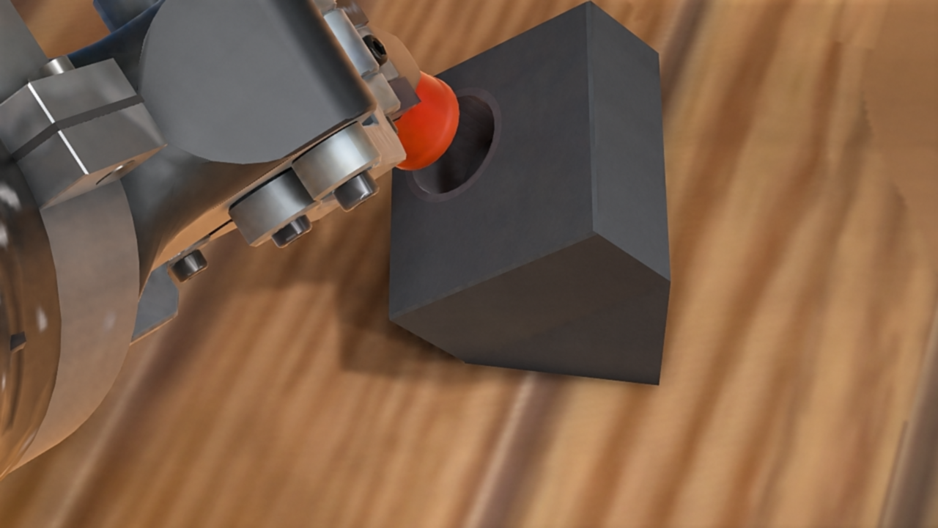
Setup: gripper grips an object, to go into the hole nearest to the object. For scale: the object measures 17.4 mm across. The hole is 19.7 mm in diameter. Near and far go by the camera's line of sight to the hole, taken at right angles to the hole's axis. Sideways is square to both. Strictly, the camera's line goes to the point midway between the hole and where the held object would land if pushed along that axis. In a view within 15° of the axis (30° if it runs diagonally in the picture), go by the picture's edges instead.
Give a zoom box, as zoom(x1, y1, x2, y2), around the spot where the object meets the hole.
zoom(360, 60, 570, 270)
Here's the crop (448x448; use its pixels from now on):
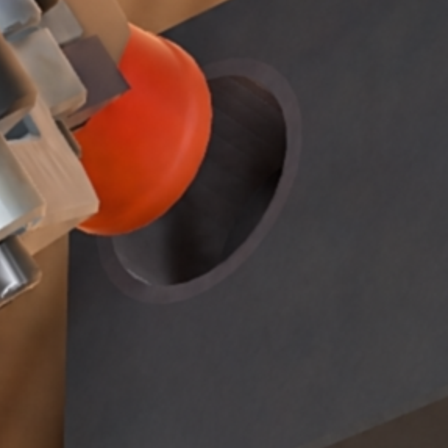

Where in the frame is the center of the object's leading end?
(129, 138)

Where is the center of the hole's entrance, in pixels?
(197, 180)

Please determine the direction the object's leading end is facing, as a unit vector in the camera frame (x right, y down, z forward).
[0.57, 0.28, 0.77]

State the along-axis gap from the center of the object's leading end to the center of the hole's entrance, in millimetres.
8.6 mm

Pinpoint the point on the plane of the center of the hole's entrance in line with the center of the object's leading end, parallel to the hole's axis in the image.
(194, 181)

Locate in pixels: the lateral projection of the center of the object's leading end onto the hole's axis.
(131, 136)

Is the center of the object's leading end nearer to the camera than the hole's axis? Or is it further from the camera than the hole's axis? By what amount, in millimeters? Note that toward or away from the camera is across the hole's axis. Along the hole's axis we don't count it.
Further, 0.2 mm

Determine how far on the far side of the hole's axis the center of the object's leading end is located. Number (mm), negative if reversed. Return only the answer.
0.2

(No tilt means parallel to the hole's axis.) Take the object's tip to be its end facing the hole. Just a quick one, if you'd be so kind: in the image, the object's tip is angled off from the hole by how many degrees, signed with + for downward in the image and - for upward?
-3°

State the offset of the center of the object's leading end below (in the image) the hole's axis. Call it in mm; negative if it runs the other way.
0.2

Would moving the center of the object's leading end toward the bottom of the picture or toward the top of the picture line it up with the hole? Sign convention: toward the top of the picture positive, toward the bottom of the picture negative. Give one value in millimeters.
0.2

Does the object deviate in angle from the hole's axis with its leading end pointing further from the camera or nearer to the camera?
Further

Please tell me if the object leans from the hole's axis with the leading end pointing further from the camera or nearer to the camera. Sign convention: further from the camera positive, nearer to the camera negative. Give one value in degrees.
9

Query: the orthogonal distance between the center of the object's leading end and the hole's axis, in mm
0.3 mm
